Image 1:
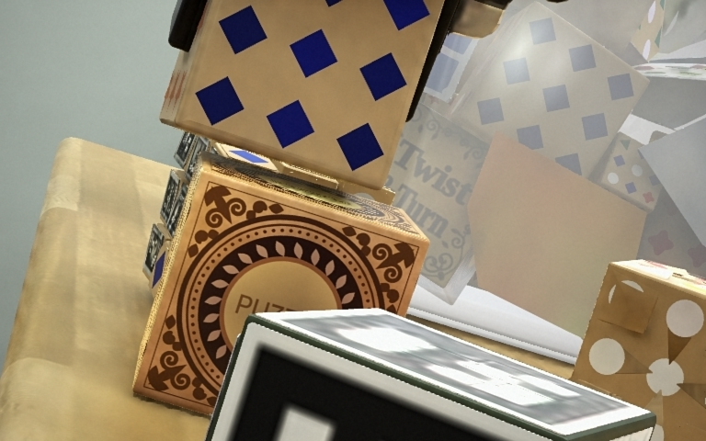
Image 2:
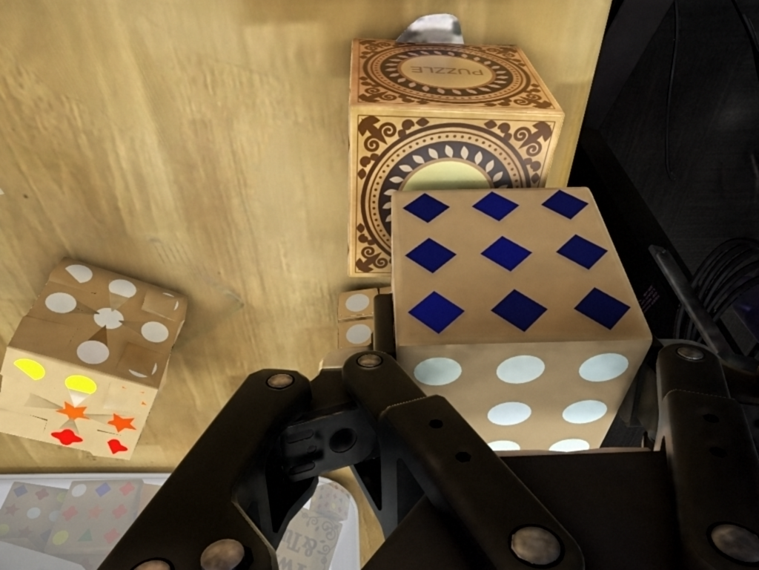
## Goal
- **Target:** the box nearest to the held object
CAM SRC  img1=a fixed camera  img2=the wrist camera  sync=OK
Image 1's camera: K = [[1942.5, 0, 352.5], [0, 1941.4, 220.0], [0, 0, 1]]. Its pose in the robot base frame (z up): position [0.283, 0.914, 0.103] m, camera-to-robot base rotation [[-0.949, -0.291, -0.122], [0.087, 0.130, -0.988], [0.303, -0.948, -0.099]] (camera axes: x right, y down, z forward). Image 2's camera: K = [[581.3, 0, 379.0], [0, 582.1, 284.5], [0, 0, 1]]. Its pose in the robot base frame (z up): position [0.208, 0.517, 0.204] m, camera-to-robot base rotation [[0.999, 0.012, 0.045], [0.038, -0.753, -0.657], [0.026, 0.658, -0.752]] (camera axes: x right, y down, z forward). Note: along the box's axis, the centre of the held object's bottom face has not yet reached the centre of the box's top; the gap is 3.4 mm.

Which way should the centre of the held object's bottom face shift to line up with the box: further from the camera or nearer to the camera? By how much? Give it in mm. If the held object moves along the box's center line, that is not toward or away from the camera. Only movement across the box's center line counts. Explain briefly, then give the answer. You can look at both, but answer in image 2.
Image 2: leading end at [479, 257], box at [445, 203]
Image 1: leading end at [264, 156], box at [309, 190]
Let g be the gap along the axis, d the offset away from image 2's camera, and s the offset to the right in image 2
s ≈ 6.4 mm
In image 2 it looks 18.6 mm out along the axis: 0.56 g + 0.83 d - 0.03 s = 18.6
In image 1 it looks 4.9 mm out along the axis: 1.0 g + 0.08 d - 0.04 s = 4.9
Solving: g = 3.5 mm, d = 20.3 mm
=> 20.3 mm nearer

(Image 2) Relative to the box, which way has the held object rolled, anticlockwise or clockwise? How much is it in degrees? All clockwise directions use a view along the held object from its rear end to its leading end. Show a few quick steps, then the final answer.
Across its leading end, its midline runs from [391, 259] to [568, 255]
Matched to the box, that would run from [391, 255] to [567, 259]
So it's rolled about 4° anticlockwise
=> 4° anticlockwise

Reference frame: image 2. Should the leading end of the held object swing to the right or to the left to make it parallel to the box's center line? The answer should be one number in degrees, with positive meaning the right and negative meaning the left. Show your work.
Leading end at [479, 257]
50 mm back along its center line: [505, 393]
If it were straight, that would be at [511, 382]
The difference has a component of 7.7 px to the left
At about 4.03 px/mm, that's 7.7 / 4.03 = 1.9 mm
Its rear end leans asin(1.9 / 50) = 2° that way, so its leading end points to the right
=> -2

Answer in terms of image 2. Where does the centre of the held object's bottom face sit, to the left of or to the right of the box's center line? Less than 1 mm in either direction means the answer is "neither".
Right

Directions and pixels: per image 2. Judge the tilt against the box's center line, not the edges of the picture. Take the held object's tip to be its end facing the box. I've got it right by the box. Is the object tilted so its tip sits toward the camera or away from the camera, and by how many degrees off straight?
Tip toward the camera, 5°
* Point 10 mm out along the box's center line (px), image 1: [321, 153]
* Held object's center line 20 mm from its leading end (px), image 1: [288, 84]
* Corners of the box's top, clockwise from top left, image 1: [198, 145], [405, 209], [433, 240], [201, 169]
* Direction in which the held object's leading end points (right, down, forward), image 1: [-0.31, 0.95, 0.01]
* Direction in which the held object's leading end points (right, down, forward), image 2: [-0.01, -0.72, 0.69]
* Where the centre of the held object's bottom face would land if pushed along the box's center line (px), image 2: [478, 250]
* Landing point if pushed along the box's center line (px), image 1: [260, 169]

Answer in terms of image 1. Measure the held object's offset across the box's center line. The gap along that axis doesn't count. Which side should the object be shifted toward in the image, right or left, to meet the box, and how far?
Right, 13.7 mm

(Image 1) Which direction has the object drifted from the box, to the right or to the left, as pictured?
It has drifted to the left.
